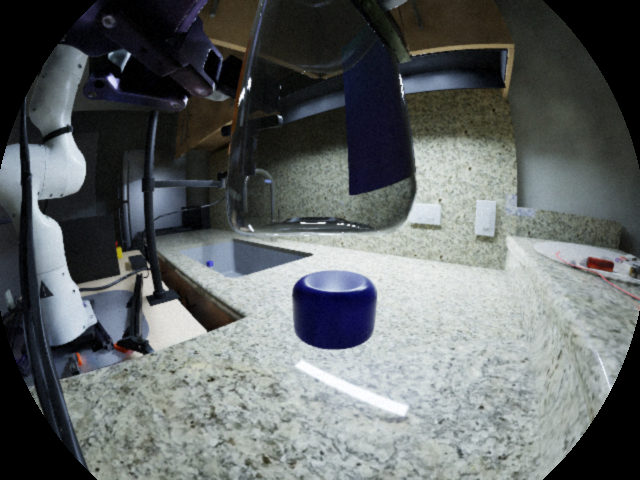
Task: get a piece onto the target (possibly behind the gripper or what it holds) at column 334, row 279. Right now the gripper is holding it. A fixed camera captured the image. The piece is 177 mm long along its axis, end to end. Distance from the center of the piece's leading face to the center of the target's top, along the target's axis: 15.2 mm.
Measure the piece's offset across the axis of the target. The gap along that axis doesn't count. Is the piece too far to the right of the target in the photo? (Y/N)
N
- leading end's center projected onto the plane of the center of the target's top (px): (315, 277)
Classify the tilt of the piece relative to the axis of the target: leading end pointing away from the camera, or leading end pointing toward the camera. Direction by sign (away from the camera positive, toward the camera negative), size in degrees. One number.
-10
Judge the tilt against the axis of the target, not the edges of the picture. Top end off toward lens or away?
away
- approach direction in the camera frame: [0.01, 0.98, 0.18]
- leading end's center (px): (314, 236)
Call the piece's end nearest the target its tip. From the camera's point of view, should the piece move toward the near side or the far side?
Toward the near side.
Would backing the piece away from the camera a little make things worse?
Yes
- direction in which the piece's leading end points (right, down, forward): [0.01, 1.00, 0.01]
